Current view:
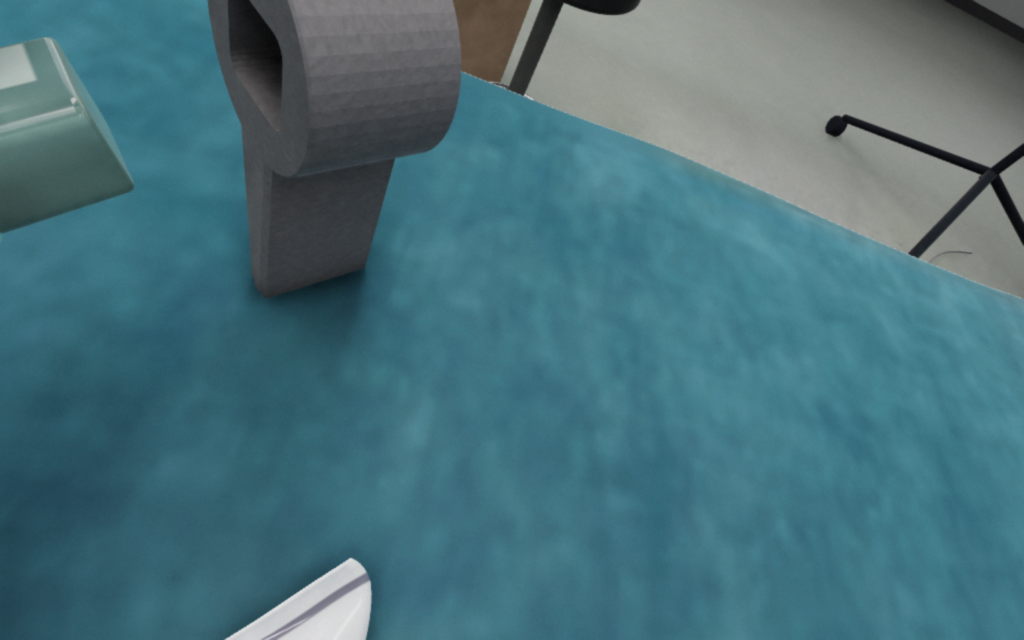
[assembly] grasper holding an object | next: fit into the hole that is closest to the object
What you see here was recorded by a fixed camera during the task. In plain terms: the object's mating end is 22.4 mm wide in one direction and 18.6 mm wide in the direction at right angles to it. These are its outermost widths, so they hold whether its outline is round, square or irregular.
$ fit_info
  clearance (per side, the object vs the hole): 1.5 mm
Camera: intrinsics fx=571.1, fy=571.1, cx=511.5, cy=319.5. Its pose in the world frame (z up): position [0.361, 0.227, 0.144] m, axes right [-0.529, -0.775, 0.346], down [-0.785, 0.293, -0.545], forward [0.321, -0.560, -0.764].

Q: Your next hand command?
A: Swing the object's back end 10.1° up in the image and 10.2° closer to the camera, pivoting on its leading end. Turn it 5.2° clockwise, as seen from its back end. Move the object 7 mm up in the image and 12 mm farther from the camera. Then guide it straight in.
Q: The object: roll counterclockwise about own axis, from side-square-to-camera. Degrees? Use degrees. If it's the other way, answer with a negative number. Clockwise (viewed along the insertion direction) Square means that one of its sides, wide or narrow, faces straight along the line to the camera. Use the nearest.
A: -33.4
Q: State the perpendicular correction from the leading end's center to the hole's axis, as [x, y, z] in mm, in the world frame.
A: [13.9, 0.7, -1.5]
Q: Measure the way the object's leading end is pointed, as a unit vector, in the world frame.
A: [0.02, -0.97, 0.25]
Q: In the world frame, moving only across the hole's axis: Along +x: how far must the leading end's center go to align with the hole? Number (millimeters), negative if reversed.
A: 14
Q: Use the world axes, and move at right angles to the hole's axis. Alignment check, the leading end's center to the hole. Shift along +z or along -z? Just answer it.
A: -z
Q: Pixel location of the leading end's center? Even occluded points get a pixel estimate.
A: (96, 115)
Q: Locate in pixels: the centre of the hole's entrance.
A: (254, 57)
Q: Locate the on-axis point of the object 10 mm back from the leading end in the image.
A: (28, 134)
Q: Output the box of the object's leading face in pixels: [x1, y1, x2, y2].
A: [48, 26, 141, 198]
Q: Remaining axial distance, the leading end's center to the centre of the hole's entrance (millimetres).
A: 32 mm
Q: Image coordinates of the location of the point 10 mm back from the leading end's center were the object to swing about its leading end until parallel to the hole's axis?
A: (22, 123)
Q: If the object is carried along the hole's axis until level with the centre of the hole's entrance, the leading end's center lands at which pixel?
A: (284, 95)
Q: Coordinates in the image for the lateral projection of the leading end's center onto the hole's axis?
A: (70, 69)
